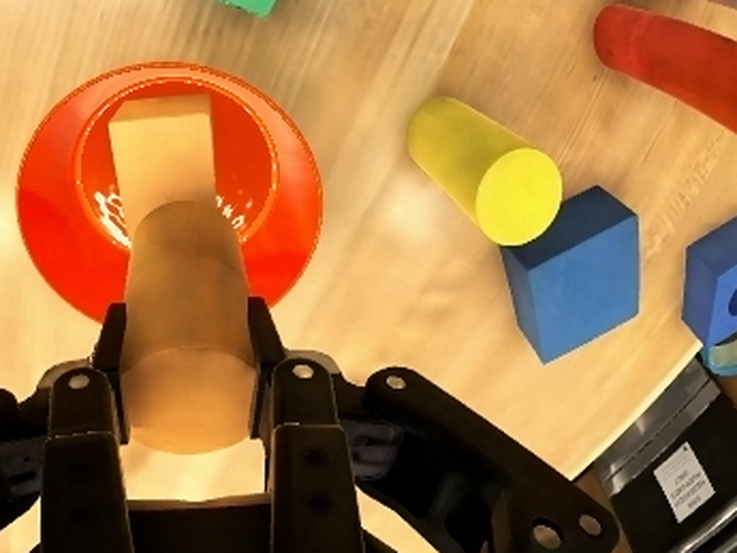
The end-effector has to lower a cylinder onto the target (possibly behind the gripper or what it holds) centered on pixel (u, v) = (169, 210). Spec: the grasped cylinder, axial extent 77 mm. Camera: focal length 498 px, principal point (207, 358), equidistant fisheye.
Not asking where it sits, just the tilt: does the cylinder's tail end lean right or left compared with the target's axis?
Right

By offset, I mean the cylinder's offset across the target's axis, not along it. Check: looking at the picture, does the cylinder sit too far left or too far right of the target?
Too far right

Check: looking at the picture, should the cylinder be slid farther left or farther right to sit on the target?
Farther left

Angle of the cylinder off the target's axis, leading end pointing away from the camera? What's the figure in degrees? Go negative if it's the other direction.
1

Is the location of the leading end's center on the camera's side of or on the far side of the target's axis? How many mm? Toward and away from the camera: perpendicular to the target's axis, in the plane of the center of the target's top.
3.0 mm to the far side
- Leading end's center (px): (185, 248)
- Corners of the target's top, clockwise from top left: (107, 123), (209, 113), (222, 287), (137, 292)
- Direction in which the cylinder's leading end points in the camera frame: [-0.06, -0.66, 0.75]
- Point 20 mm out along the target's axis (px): (165, 233)
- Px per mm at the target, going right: 2.5
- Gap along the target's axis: 23.7 mm
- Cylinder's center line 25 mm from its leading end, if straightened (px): (182, 286)
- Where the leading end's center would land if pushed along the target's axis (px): (188, 219)
